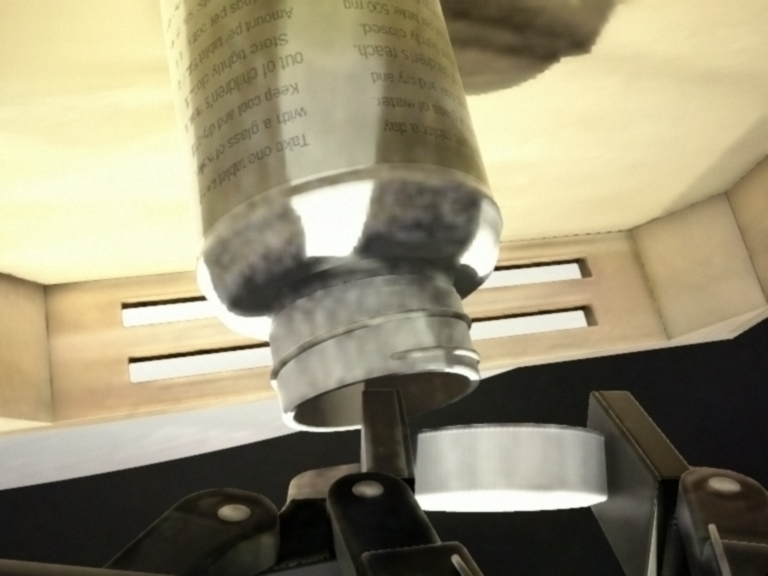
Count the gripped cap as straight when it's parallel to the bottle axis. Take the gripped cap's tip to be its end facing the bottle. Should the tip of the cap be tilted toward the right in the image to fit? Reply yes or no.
no

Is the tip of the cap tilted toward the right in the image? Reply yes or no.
yes

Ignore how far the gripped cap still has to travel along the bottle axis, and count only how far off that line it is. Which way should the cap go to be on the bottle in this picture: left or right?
left

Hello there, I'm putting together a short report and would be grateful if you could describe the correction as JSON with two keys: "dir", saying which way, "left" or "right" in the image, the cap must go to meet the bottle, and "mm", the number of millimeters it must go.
{"dir": "left", "mm": 18}

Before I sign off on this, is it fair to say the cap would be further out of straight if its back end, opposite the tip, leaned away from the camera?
Yes

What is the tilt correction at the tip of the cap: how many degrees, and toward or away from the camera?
2.1° away from the camera

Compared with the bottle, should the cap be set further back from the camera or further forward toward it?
Further forward
